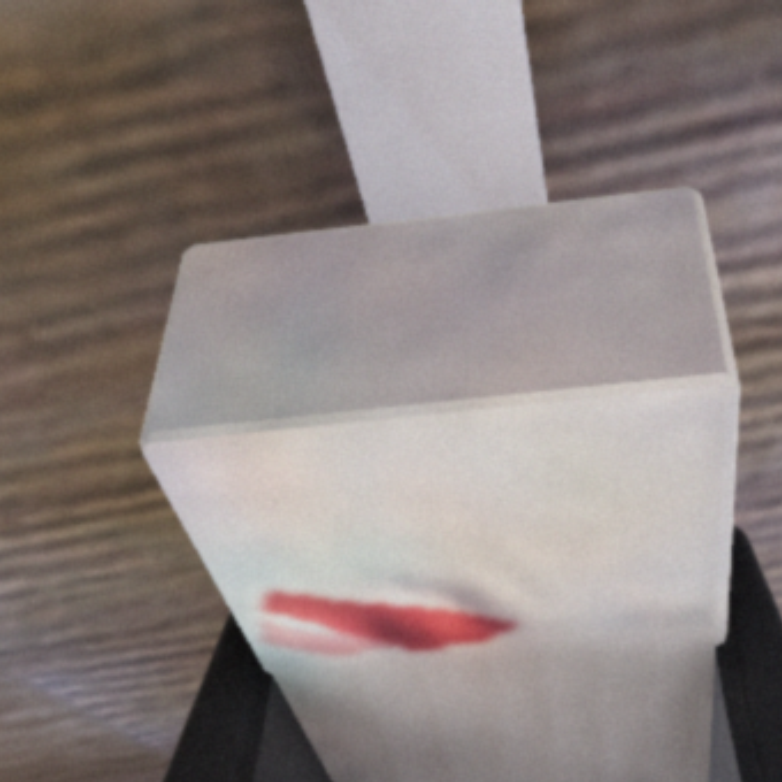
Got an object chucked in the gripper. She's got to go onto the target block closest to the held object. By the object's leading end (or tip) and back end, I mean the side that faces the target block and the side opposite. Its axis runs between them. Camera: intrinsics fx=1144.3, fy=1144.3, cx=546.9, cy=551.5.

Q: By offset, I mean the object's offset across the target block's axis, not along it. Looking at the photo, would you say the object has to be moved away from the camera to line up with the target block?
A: No
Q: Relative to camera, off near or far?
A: Far
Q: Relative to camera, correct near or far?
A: Near
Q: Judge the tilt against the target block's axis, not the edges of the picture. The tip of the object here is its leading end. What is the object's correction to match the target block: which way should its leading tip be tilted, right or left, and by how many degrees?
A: Left, 6 degrees
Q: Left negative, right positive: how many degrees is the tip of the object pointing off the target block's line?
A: 6°
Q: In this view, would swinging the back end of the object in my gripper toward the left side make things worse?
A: Yes
